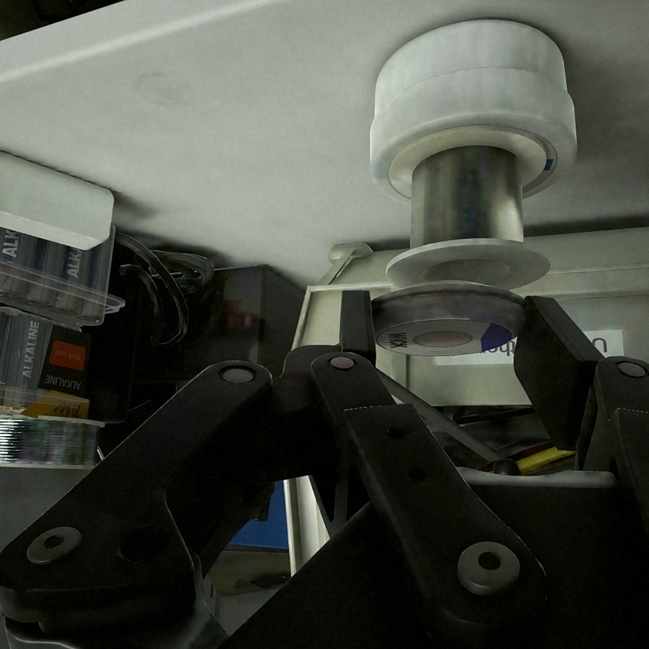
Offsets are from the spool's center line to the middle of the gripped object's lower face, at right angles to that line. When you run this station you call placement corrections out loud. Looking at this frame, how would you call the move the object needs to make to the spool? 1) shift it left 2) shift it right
2
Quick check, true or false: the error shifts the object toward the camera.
True
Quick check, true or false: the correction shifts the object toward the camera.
False
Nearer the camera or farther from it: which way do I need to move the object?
Farther from it.
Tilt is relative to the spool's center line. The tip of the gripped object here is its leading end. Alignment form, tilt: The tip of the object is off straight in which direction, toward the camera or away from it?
The tip is off straight by 4° away from the camera.
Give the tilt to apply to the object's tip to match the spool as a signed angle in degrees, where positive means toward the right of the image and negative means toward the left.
+2°
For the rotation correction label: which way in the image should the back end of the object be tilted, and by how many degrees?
Left, 2°
